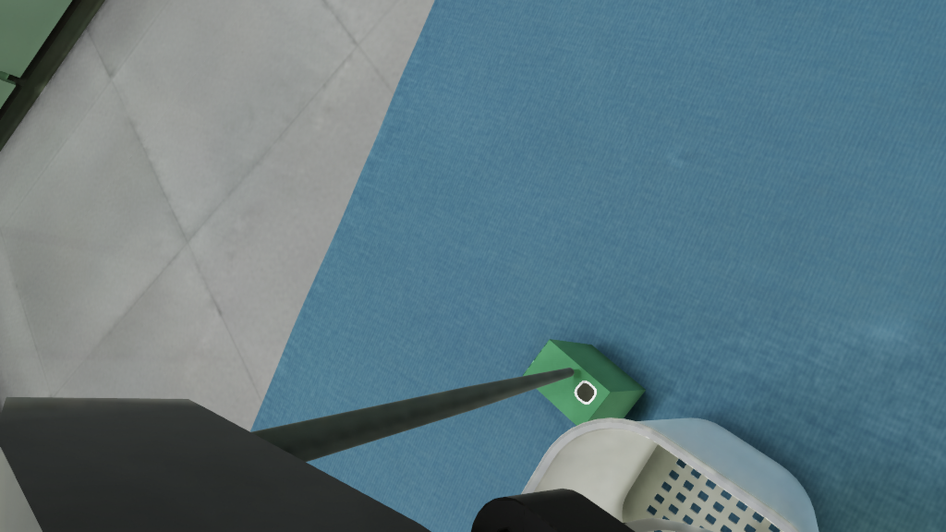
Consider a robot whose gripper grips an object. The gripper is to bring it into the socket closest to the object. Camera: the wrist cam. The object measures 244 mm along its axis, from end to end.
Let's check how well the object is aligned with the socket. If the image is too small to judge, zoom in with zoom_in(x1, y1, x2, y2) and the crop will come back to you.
zoom_in(530, 330, 630, 430)
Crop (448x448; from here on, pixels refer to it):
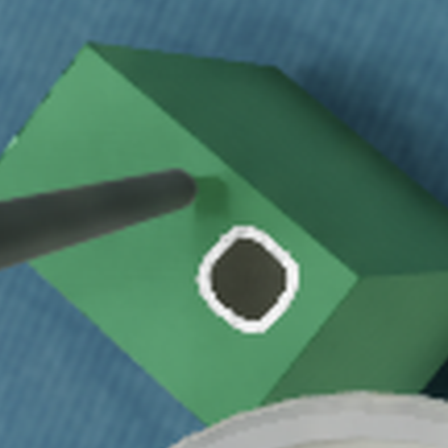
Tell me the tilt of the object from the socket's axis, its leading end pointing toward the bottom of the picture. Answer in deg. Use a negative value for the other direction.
-5
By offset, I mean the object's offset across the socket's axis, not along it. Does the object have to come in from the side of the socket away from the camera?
Yes
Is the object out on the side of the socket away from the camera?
Yes
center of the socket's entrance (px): (248, 279)
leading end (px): (180, 188)
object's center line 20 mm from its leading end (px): (94, 210)
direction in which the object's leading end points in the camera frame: [0.47, 0.06, 0.88]
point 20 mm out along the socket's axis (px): (162, 284)
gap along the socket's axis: 4.8 mm
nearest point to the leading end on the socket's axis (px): (228, 280)
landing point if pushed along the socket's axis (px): (200, 188)
